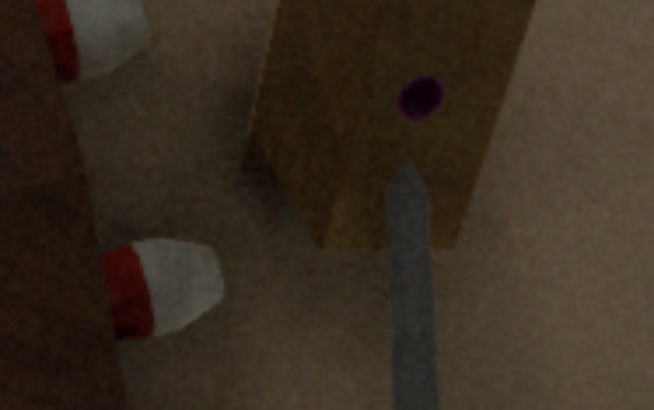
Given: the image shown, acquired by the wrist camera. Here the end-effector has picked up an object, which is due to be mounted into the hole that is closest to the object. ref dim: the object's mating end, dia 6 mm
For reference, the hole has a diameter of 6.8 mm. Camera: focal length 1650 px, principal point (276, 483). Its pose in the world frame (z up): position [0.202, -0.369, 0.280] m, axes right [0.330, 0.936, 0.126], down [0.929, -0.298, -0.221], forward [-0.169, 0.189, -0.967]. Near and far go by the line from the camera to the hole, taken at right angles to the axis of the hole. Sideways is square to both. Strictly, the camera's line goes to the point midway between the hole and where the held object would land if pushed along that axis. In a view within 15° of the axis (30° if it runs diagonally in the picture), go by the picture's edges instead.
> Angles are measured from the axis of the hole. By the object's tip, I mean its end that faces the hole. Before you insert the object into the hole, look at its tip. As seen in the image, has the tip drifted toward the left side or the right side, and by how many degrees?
The right side, 18 degrees
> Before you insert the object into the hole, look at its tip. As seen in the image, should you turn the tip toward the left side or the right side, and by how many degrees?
The left side, 18 degrees
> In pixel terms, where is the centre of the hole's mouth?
(420, 98)
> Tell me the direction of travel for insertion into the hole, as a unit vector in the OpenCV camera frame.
[-0.31, -0.68, 0.66]
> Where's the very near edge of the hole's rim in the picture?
(410, 83)
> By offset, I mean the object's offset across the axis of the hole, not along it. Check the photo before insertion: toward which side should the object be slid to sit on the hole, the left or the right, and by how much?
The right, 7.2 mm
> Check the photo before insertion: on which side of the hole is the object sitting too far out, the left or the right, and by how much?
The left, 7.2 mm
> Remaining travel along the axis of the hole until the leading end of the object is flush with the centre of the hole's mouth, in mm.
8.9 mm
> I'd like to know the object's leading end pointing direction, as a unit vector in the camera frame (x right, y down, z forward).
[0.03, -0.74, 0.67]
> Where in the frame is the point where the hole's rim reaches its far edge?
(430, 113)
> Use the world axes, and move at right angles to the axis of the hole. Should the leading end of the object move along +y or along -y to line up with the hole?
+y
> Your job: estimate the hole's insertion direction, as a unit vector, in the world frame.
[-0.85, 0.04, -0.53]
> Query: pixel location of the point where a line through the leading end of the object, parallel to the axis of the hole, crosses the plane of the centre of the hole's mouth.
(384, 132)
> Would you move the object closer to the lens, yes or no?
Yes
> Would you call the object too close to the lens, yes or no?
No
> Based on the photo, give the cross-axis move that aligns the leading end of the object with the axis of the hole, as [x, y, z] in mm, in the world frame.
[-2.1, 5.8, 3.9]
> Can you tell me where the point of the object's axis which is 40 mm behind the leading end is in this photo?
(414, 356)
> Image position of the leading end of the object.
(405, 166)
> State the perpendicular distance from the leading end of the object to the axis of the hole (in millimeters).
7.3 mm
